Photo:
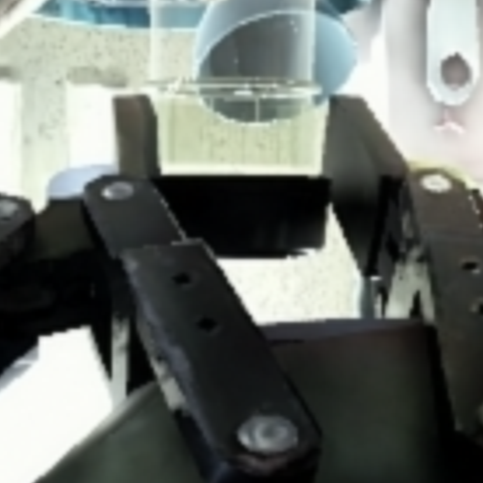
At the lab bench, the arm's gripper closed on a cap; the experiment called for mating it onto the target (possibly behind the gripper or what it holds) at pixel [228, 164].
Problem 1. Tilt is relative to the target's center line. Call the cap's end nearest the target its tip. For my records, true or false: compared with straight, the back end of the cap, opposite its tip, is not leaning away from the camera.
True
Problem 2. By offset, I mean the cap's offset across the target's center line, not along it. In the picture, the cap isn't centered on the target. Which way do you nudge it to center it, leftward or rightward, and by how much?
Leftward, 2 mm
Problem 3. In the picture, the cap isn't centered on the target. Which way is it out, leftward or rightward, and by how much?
Rightward, 2 mm
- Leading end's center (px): [236, 177]
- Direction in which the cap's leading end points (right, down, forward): [0.03, -0.99, 0.12]
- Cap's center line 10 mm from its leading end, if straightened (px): [234, 225]
